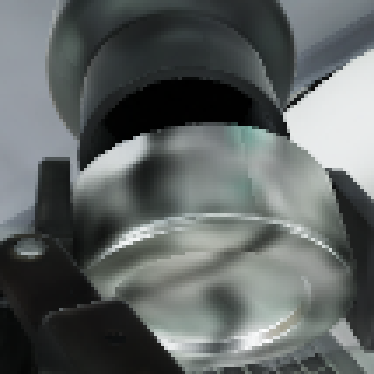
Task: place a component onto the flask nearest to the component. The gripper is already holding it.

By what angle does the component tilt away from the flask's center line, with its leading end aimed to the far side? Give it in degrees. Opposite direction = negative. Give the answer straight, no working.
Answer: -16
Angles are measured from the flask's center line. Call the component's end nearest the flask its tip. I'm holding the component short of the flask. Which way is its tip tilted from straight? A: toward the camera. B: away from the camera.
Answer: A
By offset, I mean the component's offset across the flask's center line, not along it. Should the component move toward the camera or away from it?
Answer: toward
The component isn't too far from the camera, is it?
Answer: Yes, it is.
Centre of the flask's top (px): (184, 161)
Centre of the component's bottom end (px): (197, 210)
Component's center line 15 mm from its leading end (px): (205, 271)
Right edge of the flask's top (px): (293, 145)
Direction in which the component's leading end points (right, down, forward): [0.00, -0.68, 0.73]
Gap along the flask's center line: 12.6 mm
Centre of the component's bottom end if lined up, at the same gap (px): (189, 194)
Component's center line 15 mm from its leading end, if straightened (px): (205, 257)
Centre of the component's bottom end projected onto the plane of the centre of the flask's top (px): (191, 177)
